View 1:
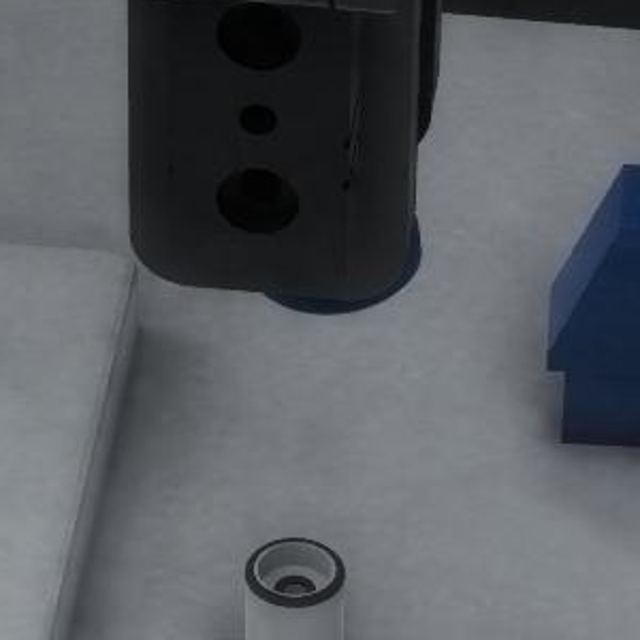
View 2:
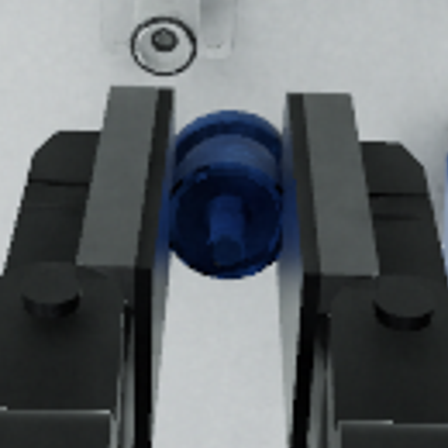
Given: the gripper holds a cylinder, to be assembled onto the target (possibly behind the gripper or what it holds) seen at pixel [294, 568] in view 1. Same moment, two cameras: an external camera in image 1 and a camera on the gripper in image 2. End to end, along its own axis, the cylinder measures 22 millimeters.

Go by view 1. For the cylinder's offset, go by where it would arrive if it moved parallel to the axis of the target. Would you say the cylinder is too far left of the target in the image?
No

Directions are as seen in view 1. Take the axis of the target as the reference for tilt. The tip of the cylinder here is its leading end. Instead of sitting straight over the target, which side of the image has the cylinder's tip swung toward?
Right

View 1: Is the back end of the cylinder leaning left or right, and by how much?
Left, 8°

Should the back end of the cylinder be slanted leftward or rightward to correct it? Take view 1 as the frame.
It should be slanted rightward.

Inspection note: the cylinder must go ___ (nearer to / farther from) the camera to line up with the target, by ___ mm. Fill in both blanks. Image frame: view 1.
Nearer to, 8.1 mm

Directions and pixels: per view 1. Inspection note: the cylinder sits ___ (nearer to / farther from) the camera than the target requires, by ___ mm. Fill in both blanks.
Farther from, 8.1 mm
